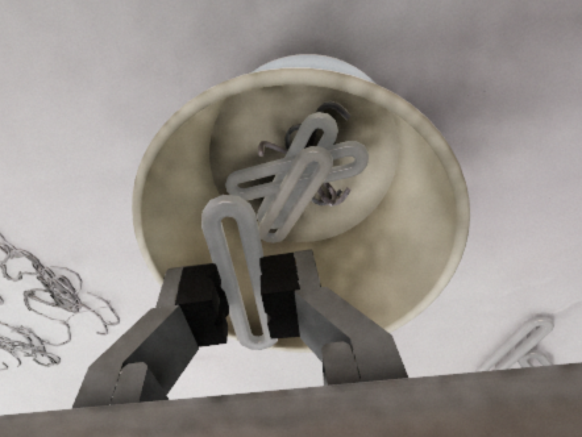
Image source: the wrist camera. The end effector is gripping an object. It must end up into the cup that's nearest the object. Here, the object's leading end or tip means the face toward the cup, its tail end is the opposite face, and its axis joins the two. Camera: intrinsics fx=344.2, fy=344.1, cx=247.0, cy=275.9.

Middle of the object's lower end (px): (245, 282)
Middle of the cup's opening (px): (286, 254)
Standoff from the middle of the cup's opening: 6 mm
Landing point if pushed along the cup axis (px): (248, 269)

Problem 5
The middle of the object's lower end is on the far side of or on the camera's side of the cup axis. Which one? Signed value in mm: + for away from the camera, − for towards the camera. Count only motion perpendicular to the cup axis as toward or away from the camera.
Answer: 9

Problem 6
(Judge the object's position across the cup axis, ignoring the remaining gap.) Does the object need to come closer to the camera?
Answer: Yes.

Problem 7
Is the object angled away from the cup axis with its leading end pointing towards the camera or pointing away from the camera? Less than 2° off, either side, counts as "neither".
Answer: neither

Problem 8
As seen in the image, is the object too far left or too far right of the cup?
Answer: Too far left

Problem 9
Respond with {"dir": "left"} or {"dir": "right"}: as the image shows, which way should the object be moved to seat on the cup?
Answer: {"dir": "right"}

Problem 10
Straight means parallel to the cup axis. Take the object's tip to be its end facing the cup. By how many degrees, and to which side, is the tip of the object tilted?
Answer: 9° to the left

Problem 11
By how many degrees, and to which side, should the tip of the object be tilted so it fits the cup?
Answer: 9° to the right
